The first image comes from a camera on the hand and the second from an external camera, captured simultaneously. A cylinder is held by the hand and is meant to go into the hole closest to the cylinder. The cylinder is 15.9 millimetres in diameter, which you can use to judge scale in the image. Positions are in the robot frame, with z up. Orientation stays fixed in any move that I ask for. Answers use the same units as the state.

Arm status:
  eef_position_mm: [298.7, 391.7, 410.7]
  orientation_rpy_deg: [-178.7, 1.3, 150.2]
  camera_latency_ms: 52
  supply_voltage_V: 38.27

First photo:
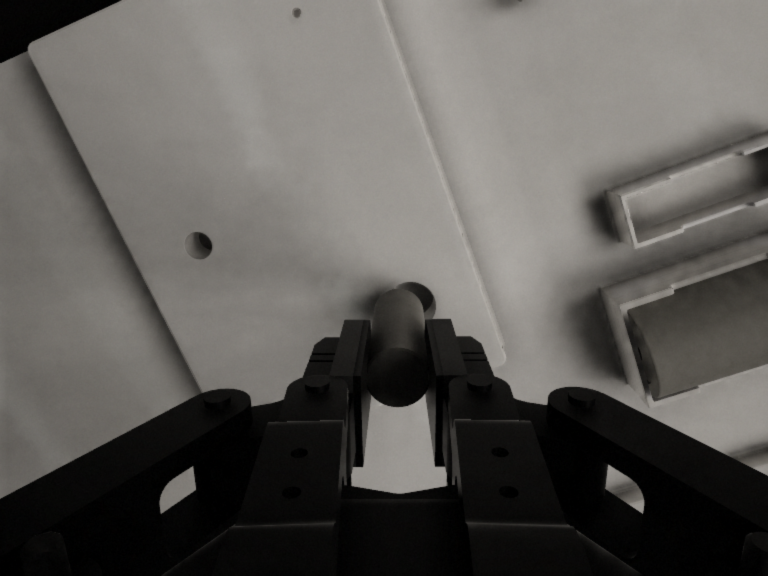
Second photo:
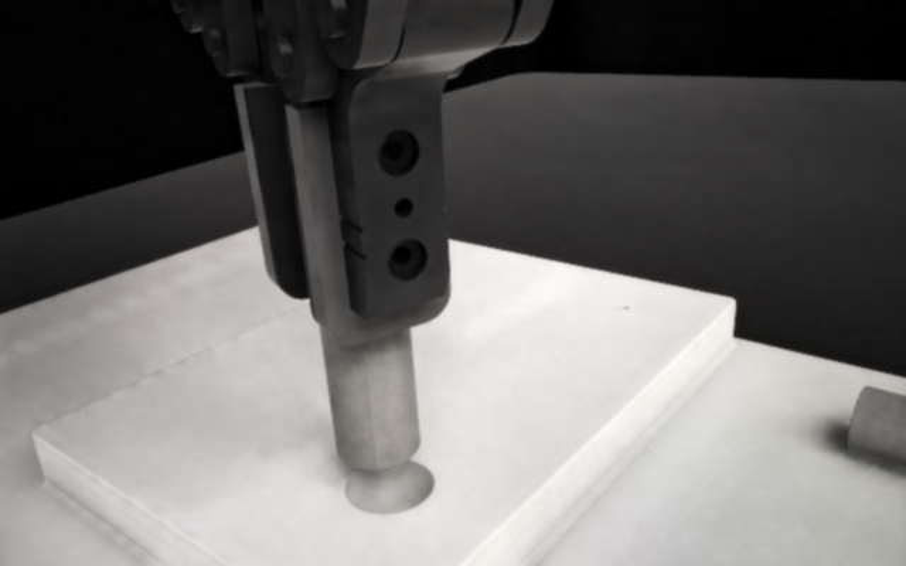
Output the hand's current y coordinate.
391.7
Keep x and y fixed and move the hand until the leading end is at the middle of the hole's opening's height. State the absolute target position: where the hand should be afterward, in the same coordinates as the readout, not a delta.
[298.7, 391.7, 404.3]
